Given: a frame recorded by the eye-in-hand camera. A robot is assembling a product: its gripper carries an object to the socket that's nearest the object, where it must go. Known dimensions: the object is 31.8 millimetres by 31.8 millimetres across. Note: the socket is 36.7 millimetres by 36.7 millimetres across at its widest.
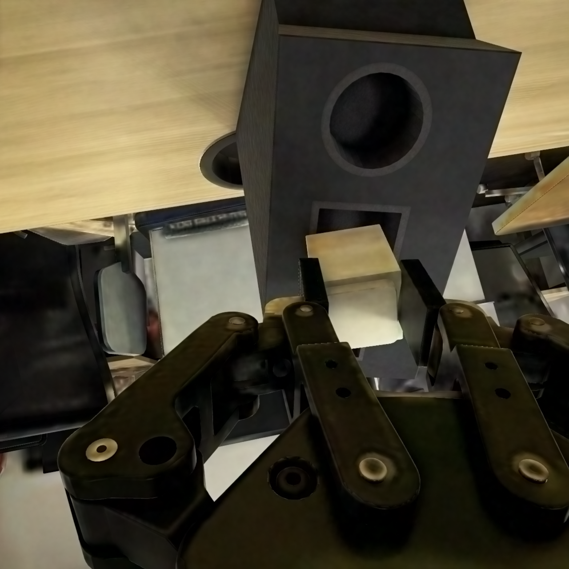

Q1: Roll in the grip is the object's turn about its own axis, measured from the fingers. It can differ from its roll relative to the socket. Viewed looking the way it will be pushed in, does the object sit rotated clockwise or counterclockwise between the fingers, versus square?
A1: counterclockwise

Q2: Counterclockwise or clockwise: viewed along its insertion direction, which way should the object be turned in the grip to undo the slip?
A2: It should be turned clockwise in the grip.

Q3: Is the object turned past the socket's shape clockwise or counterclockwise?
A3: counterclockwise

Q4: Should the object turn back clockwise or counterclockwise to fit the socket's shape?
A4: clockwise

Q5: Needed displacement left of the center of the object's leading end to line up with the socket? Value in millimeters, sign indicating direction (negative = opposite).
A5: -5.4

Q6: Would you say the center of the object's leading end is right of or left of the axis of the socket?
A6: Left

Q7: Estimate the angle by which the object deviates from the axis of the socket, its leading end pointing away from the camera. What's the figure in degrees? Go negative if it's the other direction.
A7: 1

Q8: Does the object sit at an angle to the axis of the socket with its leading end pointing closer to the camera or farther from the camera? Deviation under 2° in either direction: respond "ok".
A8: ok

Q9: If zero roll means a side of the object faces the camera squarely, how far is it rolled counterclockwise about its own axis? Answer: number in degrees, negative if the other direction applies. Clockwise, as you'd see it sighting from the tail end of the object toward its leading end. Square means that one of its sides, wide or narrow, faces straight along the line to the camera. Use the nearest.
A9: -8
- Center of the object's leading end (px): (345, 261)
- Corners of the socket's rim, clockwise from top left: (319, 208), (402, 213), (385, 282), (310, 278)
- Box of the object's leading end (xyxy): [305, 223, 383, 295]
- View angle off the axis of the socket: 31°
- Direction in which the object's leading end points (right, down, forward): [-0.02, -0.54, 0.84]

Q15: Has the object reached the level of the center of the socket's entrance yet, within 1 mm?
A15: No
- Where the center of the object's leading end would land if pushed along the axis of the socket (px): (343, 250)
